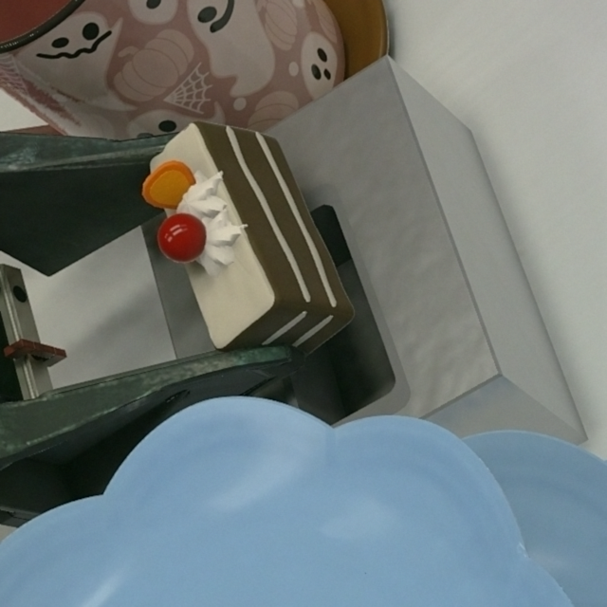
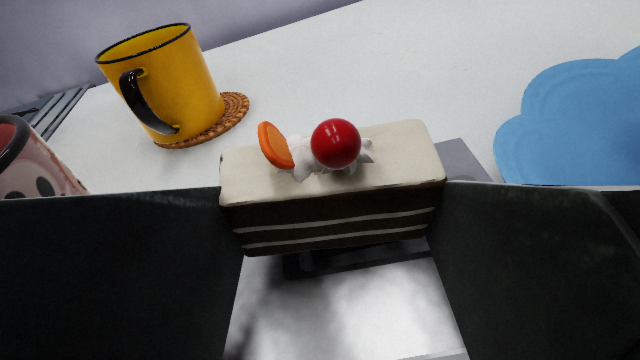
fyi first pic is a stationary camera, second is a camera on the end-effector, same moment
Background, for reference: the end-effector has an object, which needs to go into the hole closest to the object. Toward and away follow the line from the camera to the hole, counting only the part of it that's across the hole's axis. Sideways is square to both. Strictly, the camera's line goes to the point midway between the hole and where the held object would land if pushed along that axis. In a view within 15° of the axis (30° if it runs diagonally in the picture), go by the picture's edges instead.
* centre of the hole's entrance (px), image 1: [321, 316]
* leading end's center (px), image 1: [290, 248]
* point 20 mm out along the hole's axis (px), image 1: [284, 289]
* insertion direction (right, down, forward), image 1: [0.53, 0.37, 0.76]
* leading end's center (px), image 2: [330, 219]
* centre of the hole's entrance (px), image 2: [384, 226]
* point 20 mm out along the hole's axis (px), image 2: [378, 188]
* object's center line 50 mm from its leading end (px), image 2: [325, 123]
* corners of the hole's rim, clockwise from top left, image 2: [298, 216], [458, 181], [493, 238], [299, 277]
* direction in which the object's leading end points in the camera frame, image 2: [0.05, 0.59, 0.80]
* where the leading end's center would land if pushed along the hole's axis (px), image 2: [335, 234]
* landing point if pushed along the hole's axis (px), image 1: [307, 261]
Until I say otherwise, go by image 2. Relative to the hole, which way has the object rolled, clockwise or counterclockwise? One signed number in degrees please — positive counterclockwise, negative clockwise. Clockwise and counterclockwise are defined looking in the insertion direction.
0
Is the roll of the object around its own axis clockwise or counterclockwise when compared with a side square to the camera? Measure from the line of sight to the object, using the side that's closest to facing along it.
counterclockwise
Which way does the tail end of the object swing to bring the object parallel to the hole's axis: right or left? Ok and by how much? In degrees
left, 9°
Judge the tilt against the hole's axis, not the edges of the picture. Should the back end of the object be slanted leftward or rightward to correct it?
It should be slanted leftward.
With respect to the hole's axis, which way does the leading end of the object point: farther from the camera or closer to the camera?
farther
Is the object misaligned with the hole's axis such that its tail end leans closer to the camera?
yes
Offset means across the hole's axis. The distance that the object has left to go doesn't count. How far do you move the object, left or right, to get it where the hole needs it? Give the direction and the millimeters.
19.6 mm right
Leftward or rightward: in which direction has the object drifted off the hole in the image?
Leftward
